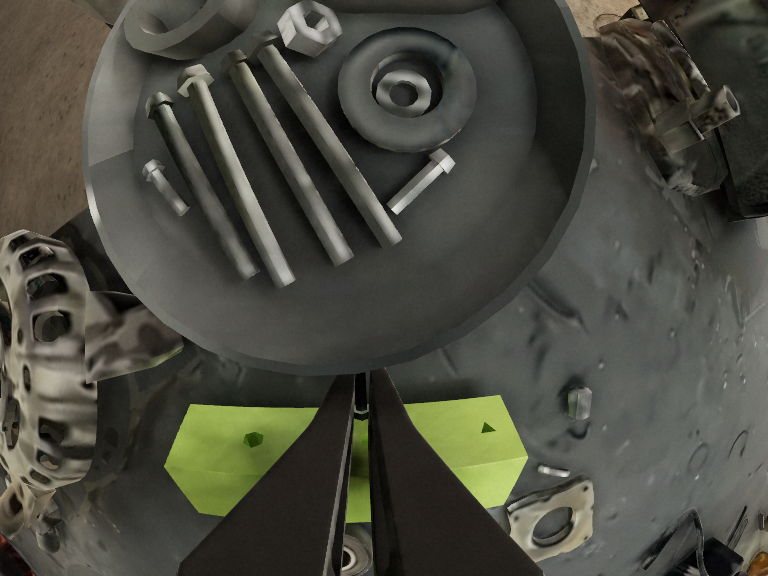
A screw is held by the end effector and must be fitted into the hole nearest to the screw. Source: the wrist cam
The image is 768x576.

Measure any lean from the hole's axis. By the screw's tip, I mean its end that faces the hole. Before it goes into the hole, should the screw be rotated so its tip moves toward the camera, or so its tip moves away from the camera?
It should be rotated so its tip moves away from the camera.

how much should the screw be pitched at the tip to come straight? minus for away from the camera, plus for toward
-13°

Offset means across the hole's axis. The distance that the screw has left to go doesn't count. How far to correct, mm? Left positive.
-2.6 mm

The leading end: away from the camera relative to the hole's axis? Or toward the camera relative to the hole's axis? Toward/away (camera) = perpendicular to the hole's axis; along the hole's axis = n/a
Away

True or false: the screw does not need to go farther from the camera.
True

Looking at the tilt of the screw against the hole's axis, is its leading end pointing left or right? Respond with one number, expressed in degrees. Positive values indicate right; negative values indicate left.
0
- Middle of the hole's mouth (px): [371, 439]
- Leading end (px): [361, 415]
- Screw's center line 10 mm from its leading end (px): [360, 389]
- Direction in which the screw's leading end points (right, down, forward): [0.02, 0.97, 0.24]
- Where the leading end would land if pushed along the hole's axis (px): [363, 434]
